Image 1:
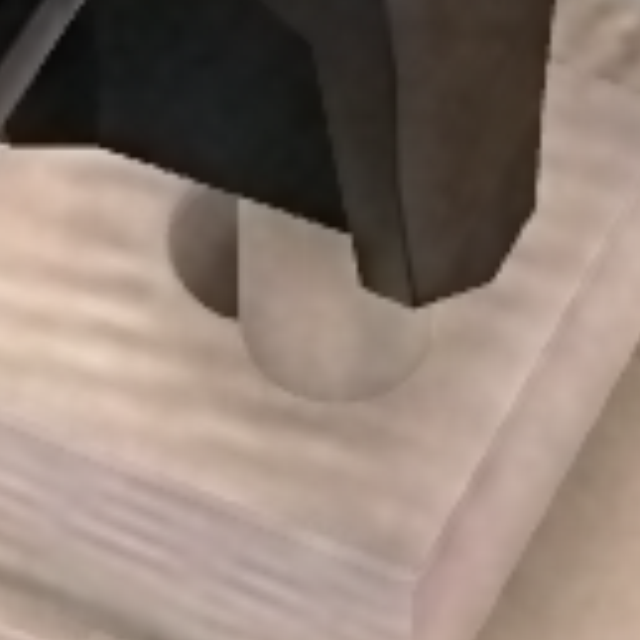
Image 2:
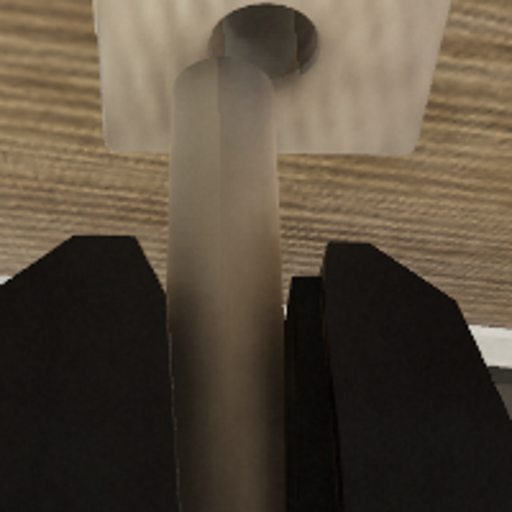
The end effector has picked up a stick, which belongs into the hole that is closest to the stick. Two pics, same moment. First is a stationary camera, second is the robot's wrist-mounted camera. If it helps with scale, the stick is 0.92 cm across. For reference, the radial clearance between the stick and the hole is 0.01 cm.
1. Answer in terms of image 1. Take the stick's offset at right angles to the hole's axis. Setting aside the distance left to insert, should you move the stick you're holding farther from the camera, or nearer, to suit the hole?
Farther
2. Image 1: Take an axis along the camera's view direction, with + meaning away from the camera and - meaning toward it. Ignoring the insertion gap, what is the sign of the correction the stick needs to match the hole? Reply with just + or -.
+
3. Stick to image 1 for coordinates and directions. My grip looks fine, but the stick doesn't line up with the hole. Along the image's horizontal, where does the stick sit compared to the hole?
To the right of it.
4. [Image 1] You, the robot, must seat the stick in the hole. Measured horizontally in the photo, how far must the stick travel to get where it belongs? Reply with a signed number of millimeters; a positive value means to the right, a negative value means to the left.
-3.2 mm
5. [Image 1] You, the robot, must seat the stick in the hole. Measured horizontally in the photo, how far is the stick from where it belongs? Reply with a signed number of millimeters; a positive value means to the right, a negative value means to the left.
+3.2 mm
